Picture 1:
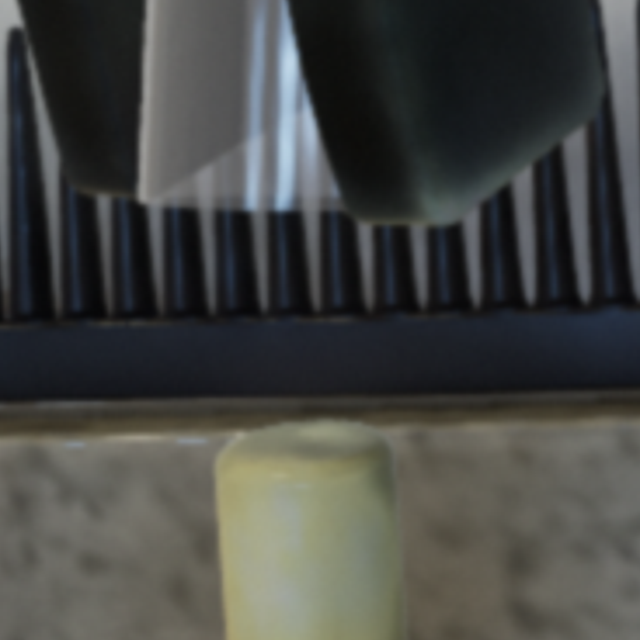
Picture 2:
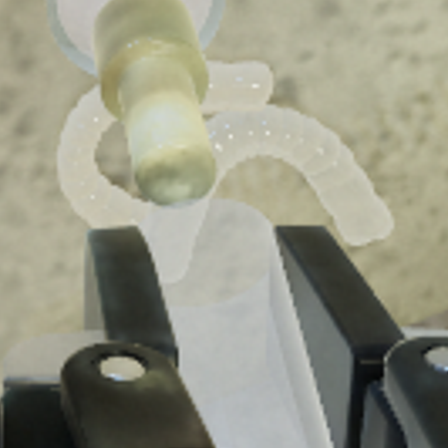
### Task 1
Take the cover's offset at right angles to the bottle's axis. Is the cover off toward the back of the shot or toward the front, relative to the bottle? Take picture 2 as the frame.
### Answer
Toward the back

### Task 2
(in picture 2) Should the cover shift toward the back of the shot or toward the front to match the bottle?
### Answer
Toward the front

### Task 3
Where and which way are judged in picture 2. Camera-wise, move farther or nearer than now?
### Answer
Nearer

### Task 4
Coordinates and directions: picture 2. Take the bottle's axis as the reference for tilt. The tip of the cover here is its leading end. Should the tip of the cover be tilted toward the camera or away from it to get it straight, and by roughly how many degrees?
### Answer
Away from the camera, 10°
